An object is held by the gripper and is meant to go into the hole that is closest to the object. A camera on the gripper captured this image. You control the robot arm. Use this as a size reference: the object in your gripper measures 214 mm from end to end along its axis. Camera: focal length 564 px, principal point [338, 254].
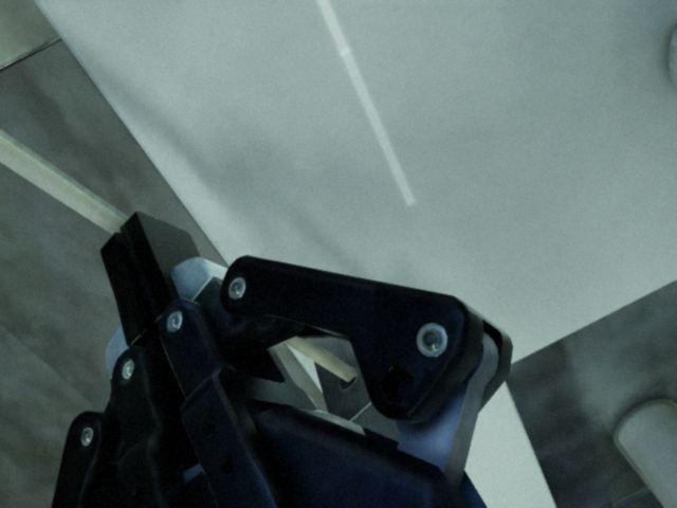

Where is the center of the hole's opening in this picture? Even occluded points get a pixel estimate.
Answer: [347, 379]
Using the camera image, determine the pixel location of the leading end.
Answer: [350, 375]
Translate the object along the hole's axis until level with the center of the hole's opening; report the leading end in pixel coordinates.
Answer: [357, 378]
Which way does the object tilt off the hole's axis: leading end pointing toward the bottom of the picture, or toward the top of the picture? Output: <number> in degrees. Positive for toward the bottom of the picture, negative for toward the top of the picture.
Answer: 3
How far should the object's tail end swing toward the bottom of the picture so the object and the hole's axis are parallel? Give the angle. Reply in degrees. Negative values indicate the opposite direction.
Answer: 3
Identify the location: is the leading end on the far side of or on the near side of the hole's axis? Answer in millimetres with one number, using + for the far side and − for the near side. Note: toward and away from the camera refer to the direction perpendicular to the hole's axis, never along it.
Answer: -5.0
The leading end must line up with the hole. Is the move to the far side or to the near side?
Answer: far side
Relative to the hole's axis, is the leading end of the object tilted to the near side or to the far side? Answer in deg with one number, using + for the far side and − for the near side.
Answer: 1
